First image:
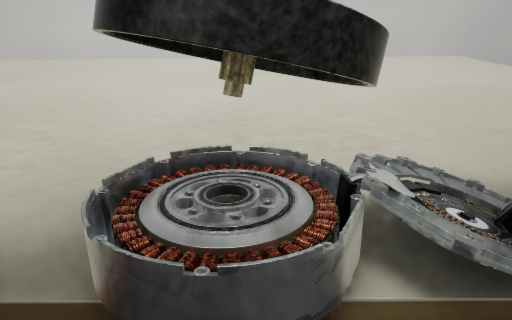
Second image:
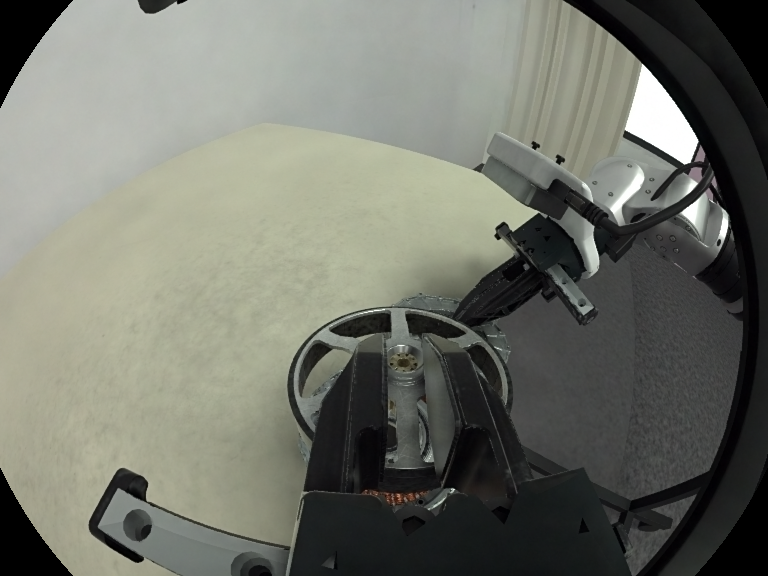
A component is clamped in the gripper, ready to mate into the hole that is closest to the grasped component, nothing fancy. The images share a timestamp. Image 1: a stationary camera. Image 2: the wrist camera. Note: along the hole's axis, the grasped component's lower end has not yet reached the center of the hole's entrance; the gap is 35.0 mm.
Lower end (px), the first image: [232, 95]
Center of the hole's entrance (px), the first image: [226, 193]
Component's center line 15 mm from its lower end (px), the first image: [240, 48]
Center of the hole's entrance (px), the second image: [386, 434]
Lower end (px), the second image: [397, 409]
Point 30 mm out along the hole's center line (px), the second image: [390, 416]
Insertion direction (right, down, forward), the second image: [-0.04, 0.70, 0.71]
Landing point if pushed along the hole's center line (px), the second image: [392, 432]
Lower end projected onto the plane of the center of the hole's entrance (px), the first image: [235, 195]
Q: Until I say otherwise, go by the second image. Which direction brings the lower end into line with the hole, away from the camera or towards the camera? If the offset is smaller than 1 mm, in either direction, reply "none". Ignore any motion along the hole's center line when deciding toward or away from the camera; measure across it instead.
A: Towards
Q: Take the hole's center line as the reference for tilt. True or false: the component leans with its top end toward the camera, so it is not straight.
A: False
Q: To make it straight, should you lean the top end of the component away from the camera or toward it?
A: toward
